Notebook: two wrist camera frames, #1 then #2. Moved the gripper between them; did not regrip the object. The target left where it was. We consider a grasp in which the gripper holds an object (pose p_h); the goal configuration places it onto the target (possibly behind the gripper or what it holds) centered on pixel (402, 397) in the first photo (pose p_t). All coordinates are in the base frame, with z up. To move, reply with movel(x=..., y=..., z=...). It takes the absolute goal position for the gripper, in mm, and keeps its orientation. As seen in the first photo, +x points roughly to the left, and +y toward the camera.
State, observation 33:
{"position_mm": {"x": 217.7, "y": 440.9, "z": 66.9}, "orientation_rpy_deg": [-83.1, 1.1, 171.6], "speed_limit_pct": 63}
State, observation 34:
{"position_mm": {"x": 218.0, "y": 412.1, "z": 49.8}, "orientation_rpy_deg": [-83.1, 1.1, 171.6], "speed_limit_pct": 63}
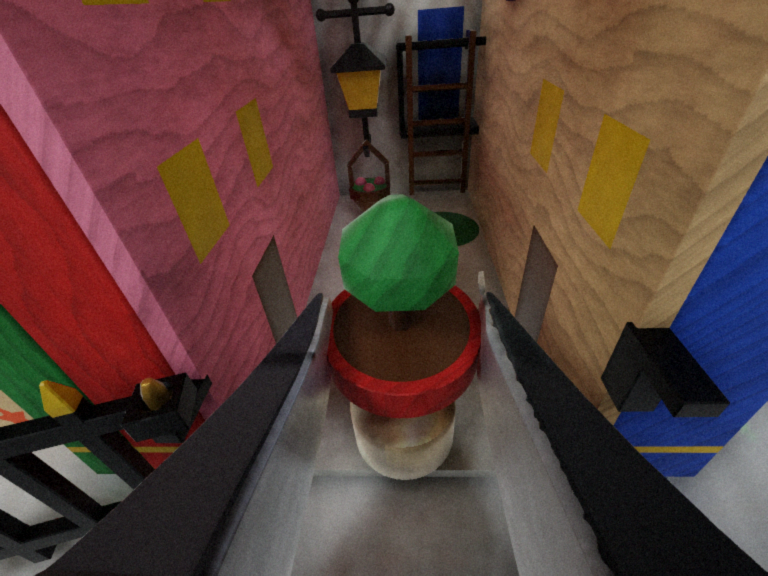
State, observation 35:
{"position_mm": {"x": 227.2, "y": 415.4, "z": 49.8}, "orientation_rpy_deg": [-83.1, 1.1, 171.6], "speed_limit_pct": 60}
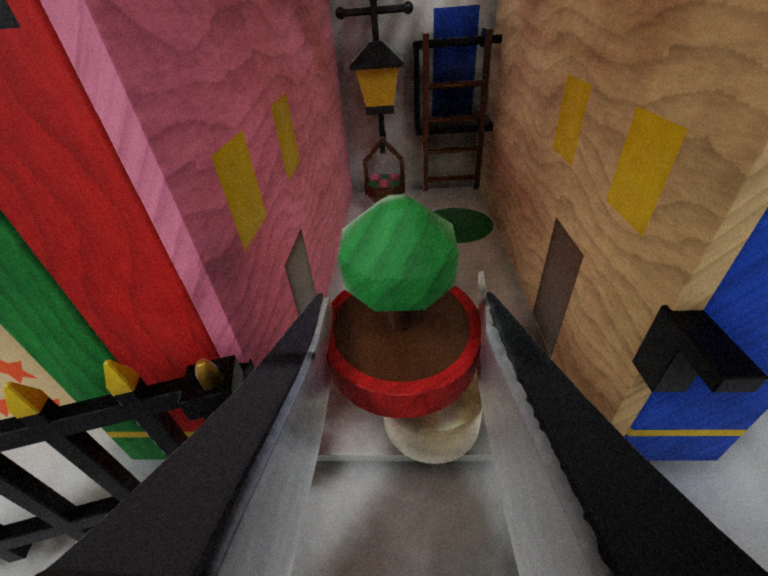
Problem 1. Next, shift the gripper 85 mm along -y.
movel(x=227.2, y=330.4, z=49.8)

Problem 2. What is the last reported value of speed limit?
60%
